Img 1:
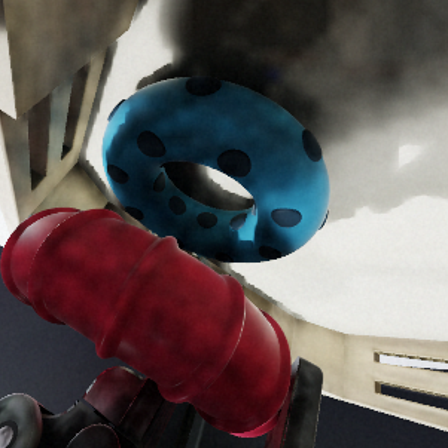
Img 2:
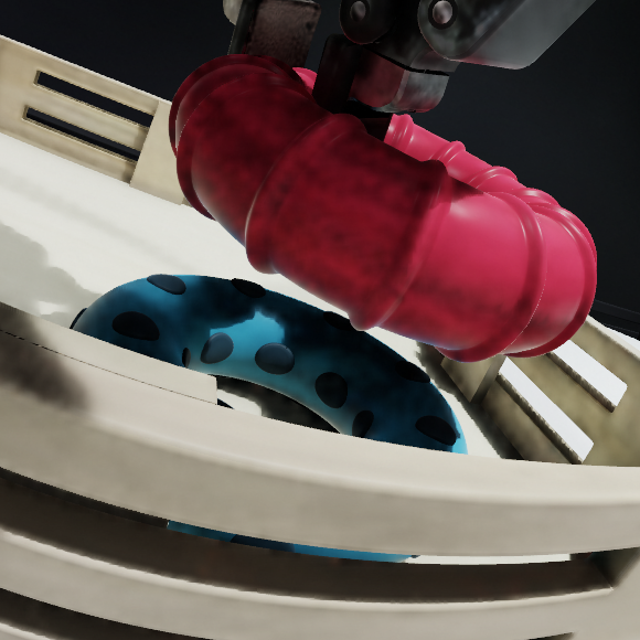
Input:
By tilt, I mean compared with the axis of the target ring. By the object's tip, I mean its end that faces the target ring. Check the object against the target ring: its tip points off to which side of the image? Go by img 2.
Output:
Left

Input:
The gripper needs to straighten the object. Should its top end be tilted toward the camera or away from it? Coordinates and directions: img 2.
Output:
away

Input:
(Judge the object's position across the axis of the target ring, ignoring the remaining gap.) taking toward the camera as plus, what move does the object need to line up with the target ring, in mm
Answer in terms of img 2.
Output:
+3.6 mm

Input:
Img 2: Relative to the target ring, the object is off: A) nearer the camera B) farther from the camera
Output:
B

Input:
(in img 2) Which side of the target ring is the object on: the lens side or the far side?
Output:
the far side

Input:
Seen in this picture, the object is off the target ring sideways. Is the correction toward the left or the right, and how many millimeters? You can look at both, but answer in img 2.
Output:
Toward the left, 3.8 mm

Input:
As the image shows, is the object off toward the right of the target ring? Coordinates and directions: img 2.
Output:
Yes

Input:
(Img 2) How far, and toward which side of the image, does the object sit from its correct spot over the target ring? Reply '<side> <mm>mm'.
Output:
right 3.8mm
